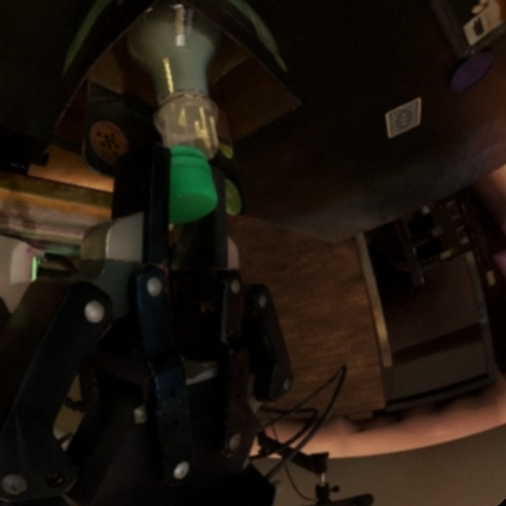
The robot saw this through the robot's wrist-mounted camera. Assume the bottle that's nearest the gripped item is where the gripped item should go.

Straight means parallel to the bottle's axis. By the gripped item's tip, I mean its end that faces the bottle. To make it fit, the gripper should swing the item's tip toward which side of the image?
Right
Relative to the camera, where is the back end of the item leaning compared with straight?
Toward the camera
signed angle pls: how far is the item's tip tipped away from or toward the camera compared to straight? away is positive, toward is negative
+3°
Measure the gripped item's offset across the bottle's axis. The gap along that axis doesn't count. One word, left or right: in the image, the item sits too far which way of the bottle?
left
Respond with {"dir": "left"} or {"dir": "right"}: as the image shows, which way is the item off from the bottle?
{"dir": "left"}
